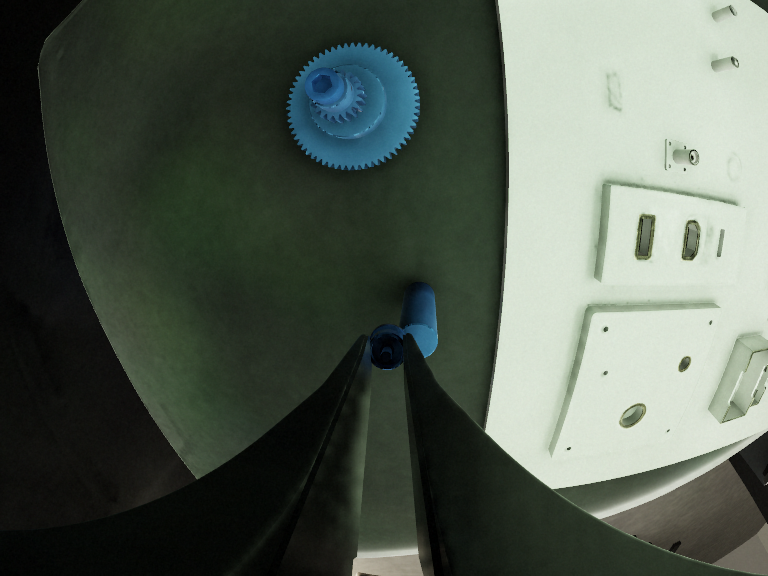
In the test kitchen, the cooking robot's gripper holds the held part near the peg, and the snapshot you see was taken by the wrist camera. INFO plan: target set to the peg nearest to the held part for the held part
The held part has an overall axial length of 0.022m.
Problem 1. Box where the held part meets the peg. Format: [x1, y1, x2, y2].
[300, 250, 460, 410]
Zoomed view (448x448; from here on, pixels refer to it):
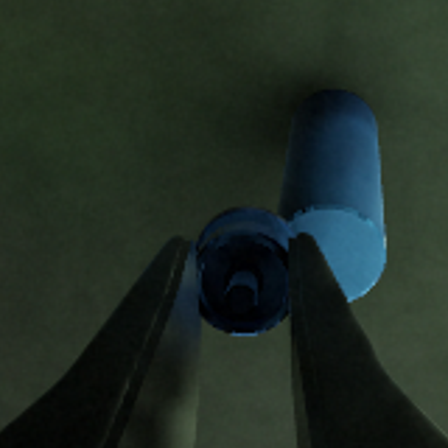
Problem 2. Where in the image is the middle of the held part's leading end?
(247, 256)
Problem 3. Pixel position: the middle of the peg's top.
(328, 257)
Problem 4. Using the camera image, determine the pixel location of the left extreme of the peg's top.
(270, 250)
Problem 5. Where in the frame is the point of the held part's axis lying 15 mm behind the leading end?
(243, 284)
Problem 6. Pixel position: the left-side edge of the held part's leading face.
(195, 250)
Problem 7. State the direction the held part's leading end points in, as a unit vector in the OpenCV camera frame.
[0.05, -0.07, 1.00]
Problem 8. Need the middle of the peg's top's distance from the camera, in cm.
13.2 cm
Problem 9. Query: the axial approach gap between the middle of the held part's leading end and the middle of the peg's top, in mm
3
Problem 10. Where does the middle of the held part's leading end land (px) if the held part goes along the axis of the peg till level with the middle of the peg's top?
(250, 245)
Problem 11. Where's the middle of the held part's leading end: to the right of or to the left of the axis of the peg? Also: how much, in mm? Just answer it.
11 mm left
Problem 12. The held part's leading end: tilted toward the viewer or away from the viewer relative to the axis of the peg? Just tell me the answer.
away
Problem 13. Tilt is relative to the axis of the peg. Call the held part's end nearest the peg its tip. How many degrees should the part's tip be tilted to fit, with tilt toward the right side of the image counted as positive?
2°
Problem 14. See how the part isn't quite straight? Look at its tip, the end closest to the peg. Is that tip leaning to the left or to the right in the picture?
Left
